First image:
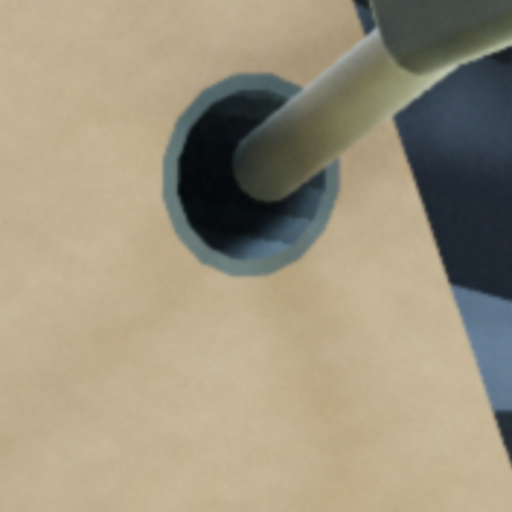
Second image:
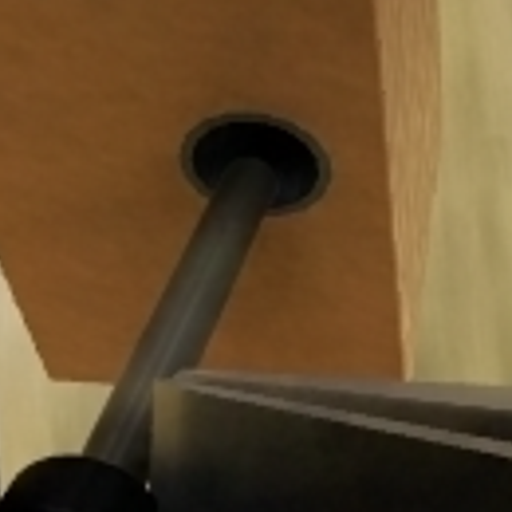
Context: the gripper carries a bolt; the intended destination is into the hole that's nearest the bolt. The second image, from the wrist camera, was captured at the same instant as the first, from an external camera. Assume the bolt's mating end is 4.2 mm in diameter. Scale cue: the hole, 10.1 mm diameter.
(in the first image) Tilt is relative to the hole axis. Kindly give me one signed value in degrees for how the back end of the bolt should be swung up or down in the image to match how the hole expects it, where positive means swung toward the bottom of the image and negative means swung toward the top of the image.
+17°

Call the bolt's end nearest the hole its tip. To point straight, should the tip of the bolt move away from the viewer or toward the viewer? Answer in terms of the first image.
toward

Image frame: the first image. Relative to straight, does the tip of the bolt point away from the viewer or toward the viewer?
away

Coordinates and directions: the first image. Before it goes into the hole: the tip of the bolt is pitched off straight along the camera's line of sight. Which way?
Away from the lens
